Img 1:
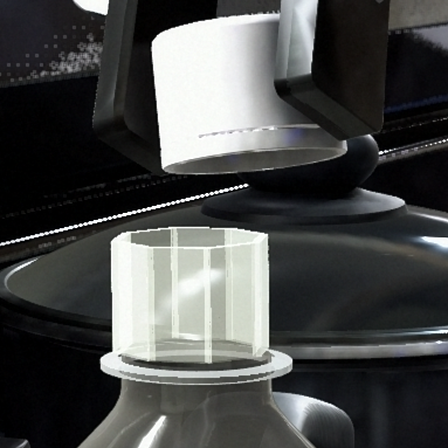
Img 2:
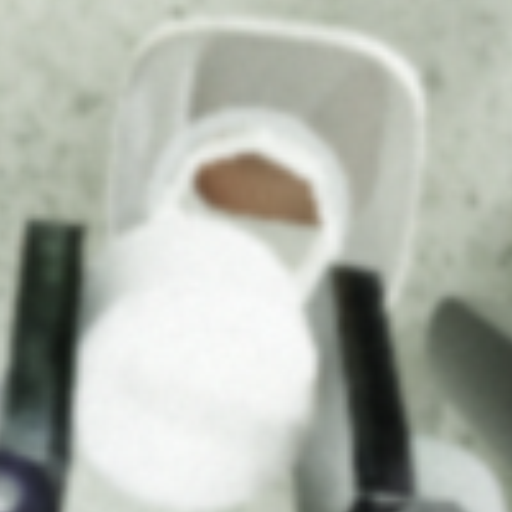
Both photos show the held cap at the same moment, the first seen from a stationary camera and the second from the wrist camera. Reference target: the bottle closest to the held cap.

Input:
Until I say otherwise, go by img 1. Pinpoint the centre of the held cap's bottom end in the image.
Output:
(255, 163)
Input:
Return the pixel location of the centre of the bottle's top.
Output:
(189, 236)
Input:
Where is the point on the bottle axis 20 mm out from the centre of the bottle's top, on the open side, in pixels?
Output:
(187, 115)
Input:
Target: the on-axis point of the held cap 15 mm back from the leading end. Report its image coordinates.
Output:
(245, 74)
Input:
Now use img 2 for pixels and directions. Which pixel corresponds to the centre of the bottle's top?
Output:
(245, 232)
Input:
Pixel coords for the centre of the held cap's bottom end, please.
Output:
(185, 326)
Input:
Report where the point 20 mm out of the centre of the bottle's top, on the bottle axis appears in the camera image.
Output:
(235, 261)
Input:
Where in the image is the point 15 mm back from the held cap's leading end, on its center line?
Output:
(192, 374)
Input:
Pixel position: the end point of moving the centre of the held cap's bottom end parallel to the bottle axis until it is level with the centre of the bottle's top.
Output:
(194, 306)
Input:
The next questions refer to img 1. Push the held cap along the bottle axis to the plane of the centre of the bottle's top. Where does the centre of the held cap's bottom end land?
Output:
(256, 230)
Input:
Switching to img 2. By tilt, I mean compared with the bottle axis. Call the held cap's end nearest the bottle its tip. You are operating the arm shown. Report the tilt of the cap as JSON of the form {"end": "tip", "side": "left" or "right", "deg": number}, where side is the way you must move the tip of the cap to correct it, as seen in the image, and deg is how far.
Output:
{"end": "tip", "side": "right", "deg": 10}
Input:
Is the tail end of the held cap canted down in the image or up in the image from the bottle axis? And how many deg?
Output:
down, 8°
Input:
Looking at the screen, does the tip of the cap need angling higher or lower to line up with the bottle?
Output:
Lower
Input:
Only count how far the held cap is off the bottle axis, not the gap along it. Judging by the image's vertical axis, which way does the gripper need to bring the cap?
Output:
Up
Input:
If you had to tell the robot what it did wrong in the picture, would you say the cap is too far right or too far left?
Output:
I'd say it's too far left.
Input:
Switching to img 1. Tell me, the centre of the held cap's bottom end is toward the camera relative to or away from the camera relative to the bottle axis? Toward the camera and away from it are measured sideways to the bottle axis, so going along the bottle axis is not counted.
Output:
away
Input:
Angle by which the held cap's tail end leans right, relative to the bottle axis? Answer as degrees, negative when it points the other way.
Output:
-5
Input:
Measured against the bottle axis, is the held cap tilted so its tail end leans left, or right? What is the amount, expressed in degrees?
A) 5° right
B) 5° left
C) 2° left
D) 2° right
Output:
B
